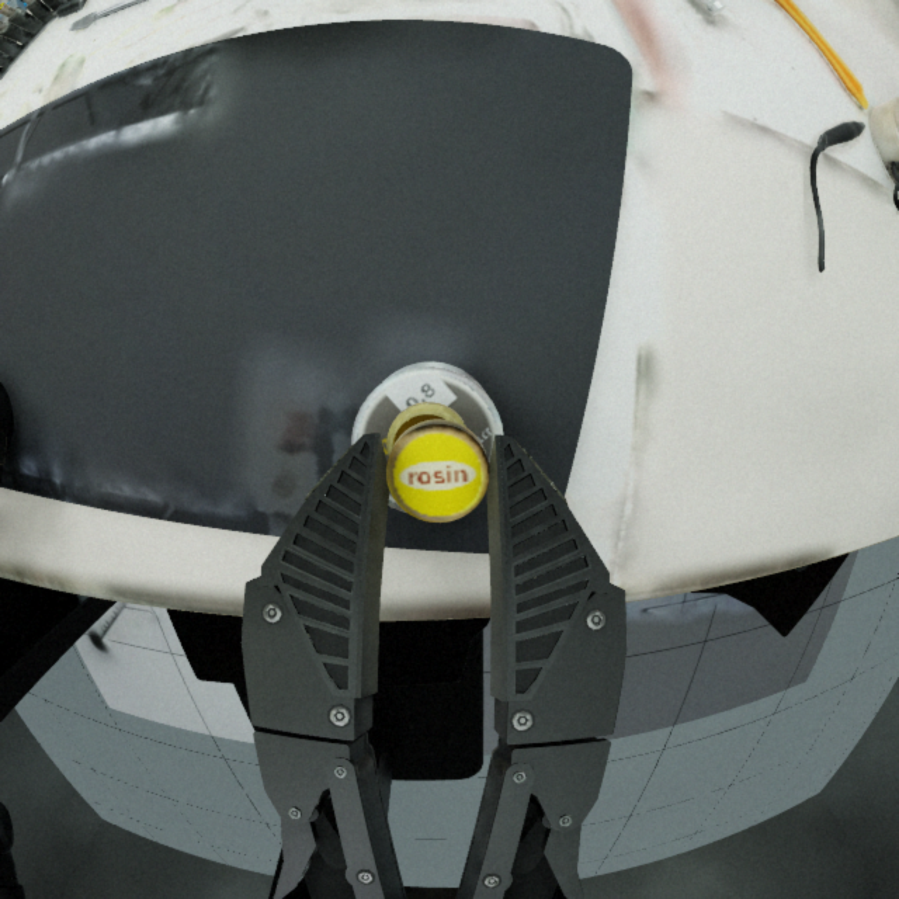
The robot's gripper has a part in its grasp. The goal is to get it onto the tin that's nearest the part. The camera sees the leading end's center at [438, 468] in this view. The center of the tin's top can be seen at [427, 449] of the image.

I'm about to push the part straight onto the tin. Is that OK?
No. Move the part 4 mm left and 1 mm up in the image. Then guide it straight on.
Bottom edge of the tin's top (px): [427, 486]
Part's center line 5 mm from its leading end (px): [438, 473]
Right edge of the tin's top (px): [466, 449]
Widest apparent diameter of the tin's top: 78 px
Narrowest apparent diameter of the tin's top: 74 px
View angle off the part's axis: 17.7 deg
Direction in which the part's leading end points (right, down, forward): [0.00, -0.26, 0.96]
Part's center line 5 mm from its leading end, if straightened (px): [438, 473]
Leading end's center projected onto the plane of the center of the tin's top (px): [439, 451]
